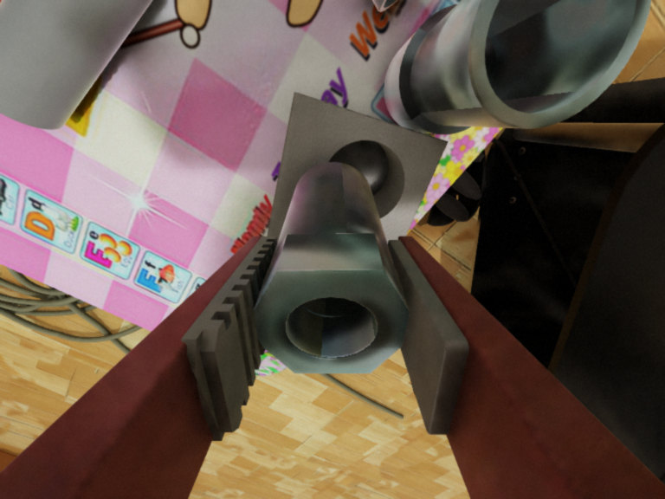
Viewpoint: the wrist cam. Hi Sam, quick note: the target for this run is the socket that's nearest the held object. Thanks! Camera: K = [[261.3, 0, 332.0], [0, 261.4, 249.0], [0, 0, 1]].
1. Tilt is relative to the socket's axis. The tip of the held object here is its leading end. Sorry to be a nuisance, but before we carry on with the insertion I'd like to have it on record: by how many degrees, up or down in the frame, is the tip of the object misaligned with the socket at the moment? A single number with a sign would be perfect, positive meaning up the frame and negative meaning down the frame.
+8°
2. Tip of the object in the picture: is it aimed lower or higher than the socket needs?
higher
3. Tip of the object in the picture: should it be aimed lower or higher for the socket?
lower
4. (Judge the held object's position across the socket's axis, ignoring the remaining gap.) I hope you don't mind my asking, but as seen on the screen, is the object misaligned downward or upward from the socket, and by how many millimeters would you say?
Downward, 5.4 mm
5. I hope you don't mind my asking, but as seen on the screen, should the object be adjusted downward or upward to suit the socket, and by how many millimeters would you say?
Upward, 5.4 mm
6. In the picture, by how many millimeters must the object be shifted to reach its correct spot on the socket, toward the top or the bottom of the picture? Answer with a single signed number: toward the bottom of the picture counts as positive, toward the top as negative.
-5.4 mm
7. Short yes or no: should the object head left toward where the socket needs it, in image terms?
No
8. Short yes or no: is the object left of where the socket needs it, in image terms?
Yes
